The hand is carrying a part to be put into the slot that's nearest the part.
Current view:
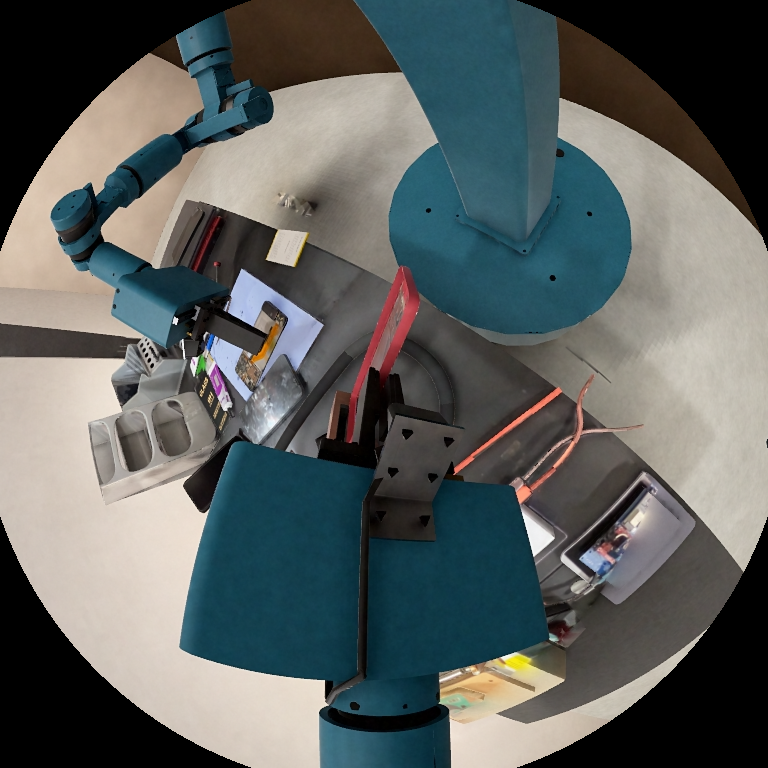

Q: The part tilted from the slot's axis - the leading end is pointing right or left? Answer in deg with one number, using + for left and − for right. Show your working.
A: Leading end at (351, 423)
50 mm back along its center line: (365, 387)
If it were straight, that would be at (365, 387)
The difference has a component of 0.6 px right
At about 1.17 px/mm, that's 0.6 / 1.17 = 0.5 mm
Its rear end leans asin(0.5 / 50) = 1° that way, so its leading end points left
Answer: 1

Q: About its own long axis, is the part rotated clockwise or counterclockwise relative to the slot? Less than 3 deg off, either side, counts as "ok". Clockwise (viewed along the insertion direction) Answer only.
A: ok

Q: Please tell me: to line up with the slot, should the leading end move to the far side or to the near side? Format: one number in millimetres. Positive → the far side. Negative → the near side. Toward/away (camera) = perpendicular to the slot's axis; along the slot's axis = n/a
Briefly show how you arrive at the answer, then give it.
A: Leading end at (351, 423), slot at (341, 436)
Gap along the axis ≈ 10.4 mm
Pushed straight in, it lands at (348, 430)
Its miss has a component of 8.1 px to the far side
Scale that way ≈ 0.79 px/mm
Offset = 8.1 / 0.79 = 10.3 mm
Answer: -10.3

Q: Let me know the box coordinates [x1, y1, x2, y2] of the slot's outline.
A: [332, 407, 349, 470]

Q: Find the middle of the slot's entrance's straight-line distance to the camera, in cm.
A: 27.5 cm

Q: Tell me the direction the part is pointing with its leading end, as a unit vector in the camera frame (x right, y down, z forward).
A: [-0.33, 0.72, 0.61]
